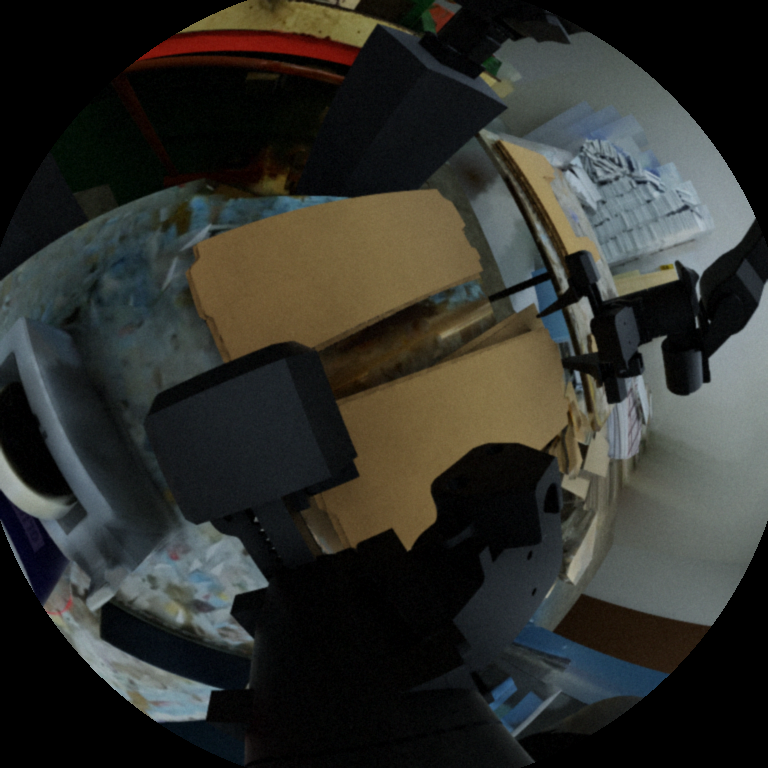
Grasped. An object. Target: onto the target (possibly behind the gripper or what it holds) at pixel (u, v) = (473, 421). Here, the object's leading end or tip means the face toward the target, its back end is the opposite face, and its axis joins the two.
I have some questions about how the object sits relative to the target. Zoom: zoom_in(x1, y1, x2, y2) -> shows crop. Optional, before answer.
zoom_in(280, 220, 710, 650)
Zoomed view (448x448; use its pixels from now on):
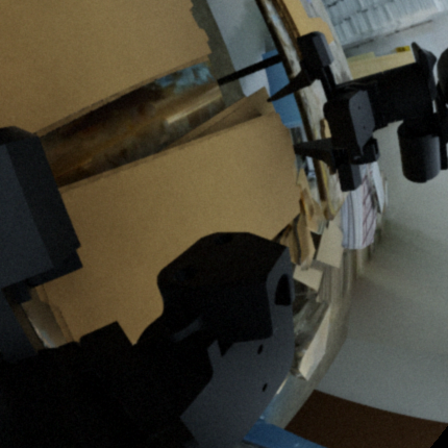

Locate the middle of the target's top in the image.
(201,209)

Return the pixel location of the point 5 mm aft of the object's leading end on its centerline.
(215,210)

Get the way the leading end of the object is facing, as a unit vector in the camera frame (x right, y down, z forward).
[-0.43, 0.08, 0.90]

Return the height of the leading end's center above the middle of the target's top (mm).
20.7

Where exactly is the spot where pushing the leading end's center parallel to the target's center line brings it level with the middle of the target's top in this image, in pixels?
(194,209)

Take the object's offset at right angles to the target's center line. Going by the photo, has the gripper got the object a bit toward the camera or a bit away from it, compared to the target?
A bit toward the camera, 10.1 mm.

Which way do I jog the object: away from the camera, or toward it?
away

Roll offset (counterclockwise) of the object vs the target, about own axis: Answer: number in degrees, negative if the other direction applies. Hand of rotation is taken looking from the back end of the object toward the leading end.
-10

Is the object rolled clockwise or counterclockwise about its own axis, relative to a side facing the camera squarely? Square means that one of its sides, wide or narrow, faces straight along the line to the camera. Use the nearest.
Counterclockwise

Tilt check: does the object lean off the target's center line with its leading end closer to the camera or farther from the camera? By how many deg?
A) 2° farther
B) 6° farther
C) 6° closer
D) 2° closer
A

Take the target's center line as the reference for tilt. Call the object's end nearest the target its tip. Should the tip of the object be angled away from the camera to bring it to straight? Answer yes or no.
no
